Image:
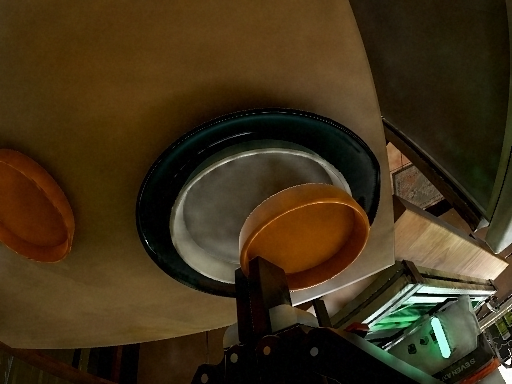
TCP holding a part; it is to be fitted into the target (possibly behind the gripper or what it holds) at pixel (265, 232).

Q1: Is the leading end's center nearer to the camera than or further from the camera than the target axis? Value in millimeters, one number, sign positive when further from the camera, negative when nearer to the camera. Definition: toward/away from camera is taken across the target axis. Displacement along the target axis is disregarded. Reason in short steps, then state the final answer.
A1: Leading end at (301, 234), target at (265, 232)
Gap along the axis ≈ 10.3 mm
Pushed straight in, it lands at (295, 219)
Its miss has a component of 4.5 px nearer to the camera
Scale that way ≈ 1.37 px/mm
Offset = 4.5 / 1.37 = 3.3 mm
=> -3.3
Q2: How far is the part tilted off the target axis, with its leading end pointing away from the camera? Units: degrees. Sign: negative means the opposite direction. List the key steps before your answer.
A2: Leading end at (301, 234)
10 mm back along its center line: (307, 250)
If it were straight, that would be at (306, 251)
The difference has a component of 0.3 px nearer to the camera
At about 1.34 px/mm, that's 0.3 / 1.34 = 0.2 mm
Its rear end leans asin(0.2 / 10) = 1° that way, so its leading end points further from the camera
=> 1
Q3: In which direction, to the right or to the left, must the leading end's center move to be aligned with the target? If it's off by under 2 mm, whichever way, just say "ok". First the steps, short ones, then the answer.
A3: Leading end at (301, 234), target at (265, 232)
Gap along the axis ≈ 10.3 mm
Pushed straight in, it lands at (295, 219)
Its miss has a component of 32.8 px to the right
Scale that way ≈ 2.01 px/mm
Offset = 32.8 / 2.01 = 16.3 mm
=> left
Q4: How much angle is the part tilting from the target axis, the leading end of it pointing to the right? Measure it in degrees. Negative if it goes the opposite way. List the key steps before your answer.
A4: Leading end at (301, 234)
10 mm back along its center line: (307, 250)
If it were straight, that would be at (306, 251)
The difference has a component of 1.3 px to the right
At about 2.27 px/mm, that's 1.3 / 2.27 = 0.6 mm
Its rear end leans asin(0.6 / 10) = 3° that way, so its leading end points to the left
=> -3
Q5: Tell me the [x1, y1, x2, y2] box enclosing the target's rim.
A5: [175, 153, 348, 281]
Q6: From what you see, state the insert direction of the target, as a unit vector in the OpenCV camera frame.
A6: [-0.12, -0.60, 0.79]
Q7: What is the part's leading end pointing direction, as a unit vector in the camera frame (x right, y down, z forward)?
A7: [-0.17, -0.57, 0.80]
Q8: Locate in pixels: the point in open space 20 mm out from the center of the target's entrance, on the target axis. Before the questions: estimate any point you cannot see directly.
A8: (271, 264)
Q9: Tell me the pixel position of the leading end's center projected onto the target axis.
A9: (268, 248)
